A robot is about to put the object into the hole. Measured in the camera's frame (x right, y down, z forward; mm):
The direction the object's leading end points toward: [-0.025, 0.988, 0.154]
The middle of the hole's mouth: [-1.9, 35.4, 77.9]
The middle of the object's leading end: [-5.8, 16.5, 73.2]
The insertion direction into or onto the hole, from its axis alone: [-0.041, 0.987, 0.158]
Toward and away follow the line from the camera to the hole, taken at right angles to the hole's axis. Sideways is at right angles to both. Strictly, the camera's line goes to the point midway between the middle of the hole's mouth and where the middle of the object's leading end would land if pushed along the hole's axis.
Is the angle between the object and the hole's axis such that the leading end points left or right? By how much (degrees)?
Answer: right, 0.9°
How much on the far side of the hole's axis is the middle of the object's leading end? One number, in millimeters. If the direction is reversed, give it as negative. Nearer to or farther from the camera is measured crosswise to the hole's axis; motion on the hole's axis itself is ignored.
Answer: -1.5
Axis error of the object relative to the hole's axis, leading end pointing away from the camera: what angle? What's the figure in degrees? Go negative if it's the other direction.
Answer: -0.2
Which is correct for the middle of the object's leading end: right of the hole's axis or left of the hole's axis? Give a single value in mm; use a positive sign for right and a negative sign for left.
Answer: -4.7
